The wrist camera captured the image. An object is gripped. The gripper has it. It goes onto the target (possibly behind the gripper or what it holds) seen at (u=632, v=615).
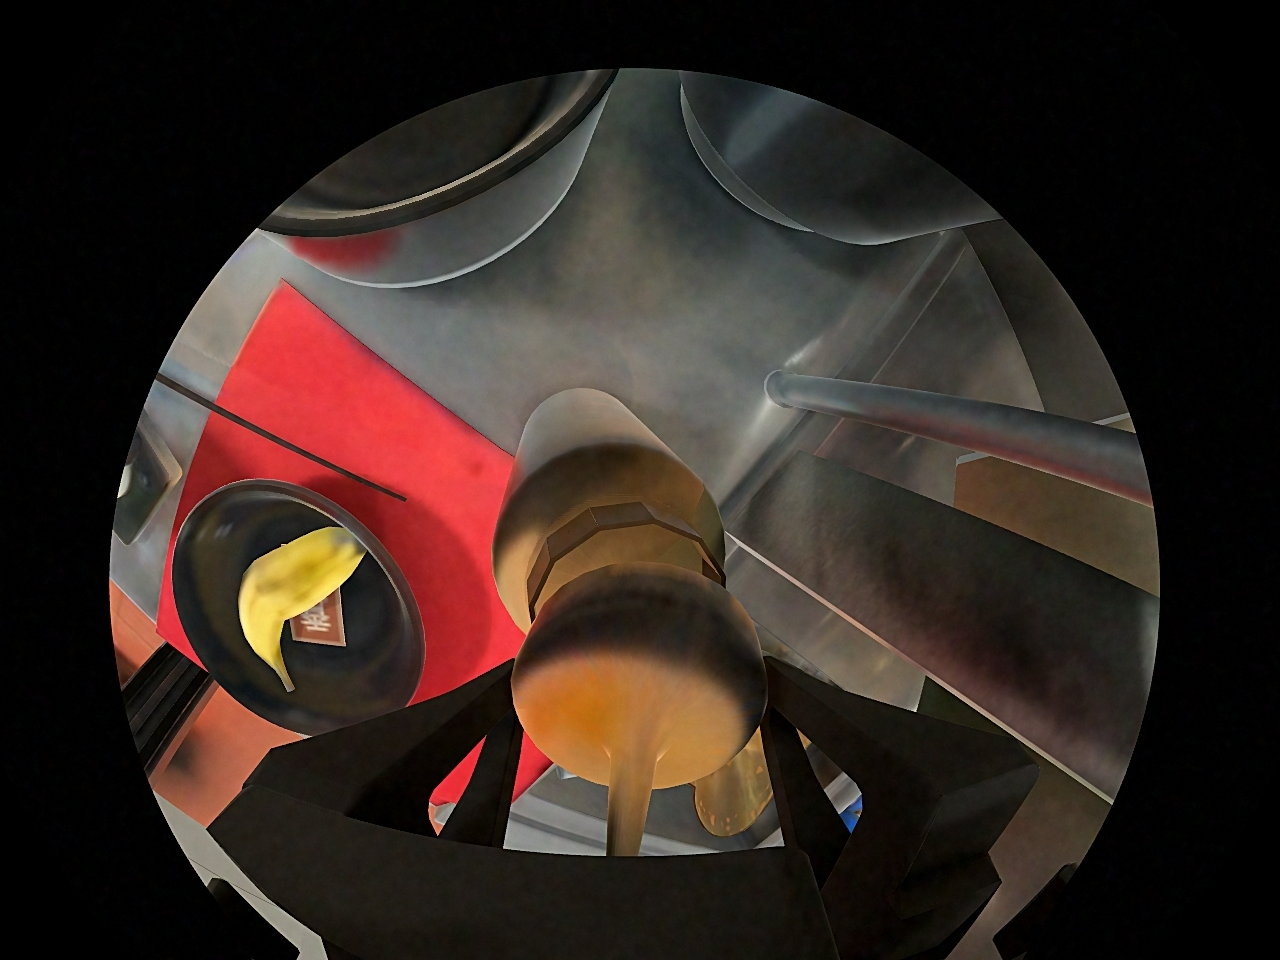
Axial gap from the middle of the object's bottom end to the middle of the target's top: 10.1 mm
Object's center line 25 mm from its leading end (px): (643, 733)
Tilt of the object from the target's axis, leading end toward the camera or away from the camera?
Away
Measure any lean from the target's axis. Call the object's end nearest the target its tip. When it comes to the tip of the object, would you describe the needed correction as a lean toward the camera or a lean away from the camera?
Toward
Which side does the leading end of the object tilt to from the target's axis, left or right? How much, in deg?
Right, 14°
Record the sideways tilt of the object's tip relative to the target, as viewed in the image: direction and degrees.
Right, 14°
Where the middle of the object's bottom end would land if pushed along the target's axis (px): (634, 646)
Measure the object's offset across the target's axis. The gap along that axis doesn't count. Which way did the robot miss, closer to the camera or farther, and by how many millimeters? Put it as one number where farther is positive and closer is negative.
+9.8 mm
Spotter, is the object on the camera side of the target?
No
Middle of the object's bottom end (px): (643, 666)
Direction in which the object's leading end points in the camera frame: [0.01, -0.26, 0.97]
